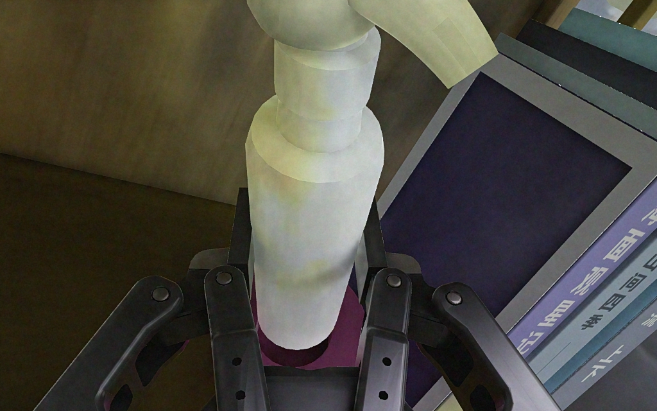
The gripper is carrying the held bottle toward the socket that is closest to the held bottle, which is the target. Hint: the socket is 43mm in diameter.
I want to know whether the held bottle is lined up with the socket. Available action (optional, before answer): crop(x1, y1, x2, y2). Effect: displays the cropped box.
crop(140, 71, 480, 411)
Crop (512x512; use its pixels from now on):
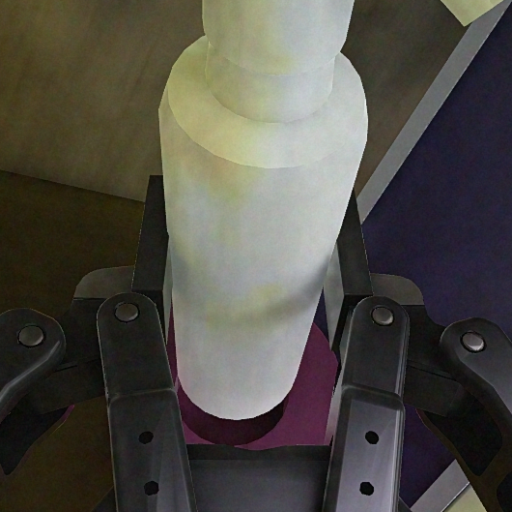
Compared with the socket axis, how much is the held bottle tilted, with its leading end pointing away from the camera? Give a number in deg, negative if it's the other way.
-1
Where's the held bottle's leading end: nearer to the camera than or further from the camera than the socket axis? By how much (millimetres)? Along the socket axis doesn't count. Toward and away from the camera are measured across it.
further, 1 mm
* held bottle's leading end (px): [238, 360]
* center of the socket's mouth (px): [232, 387]
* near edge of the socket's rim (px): [222, 446]
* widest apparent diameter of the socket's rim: 116 px
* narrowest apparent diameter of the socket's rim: 111 px
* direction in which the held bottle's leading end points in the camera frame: [-0.10, 0.58, 0.81]
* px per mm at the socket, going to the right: 2.7
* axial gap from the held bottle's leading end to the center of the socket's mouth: 25 mm
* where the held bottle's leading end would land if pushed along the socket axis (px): [233, 385]
